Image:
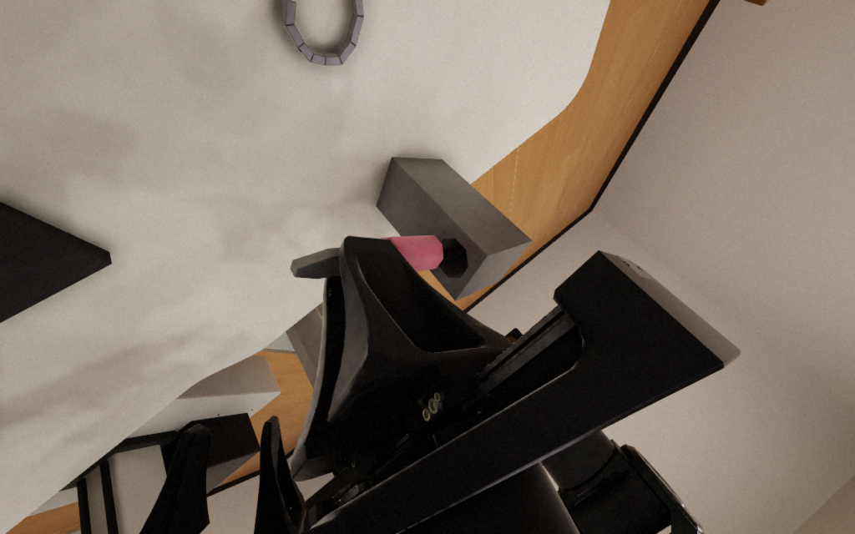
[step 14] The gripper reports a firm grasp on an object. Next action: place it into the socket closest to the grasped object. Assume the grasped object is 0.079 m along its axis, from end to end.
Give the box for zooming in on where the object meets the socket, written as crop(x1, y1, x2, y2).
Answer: crop(380, 190, 500, 310)
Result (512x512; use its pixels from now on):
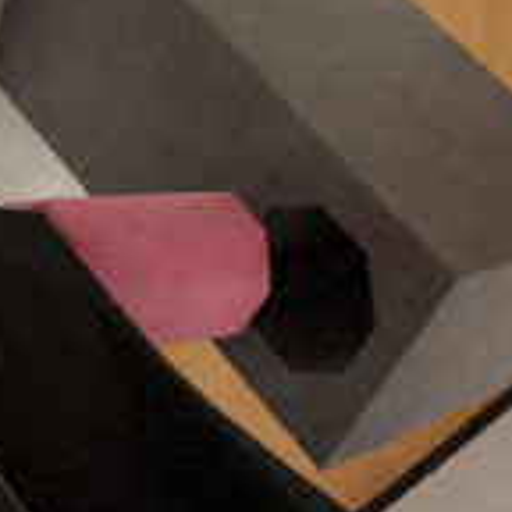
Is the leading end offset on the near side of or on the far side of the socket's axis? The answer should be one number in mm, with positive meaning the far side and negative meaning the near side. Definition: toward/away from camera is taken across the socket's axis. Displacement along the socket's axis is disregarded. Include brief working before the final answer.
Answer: Leading end at (218, 263), socket at (304, 290)
Gap along the axis ≈ 12.0 mm
Pushed straight in, it lands at (278, 247)
Its miss has a component of 14.1 px to the far side
Scale that way ≈ 5.08 px/mm
Offset = 14.1 / 5.08 = 2.8 mm
Final answer: 2.8
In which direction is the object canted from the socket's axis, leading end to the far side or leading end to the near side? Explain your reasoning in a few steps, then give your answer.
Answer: If it were straight, the object would be seen about 47° from end-on
It's seen about 41° from end-on
Its rear end leans 47 - 41 = 6° to the near side, so its leading end points to the far side
Final answer: Far side
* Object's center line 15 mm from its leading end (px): (141, 271)
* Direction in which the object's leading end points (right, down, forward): [0.66, -0.11, 0.74]
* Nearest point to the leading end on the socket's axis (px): (245, 308)
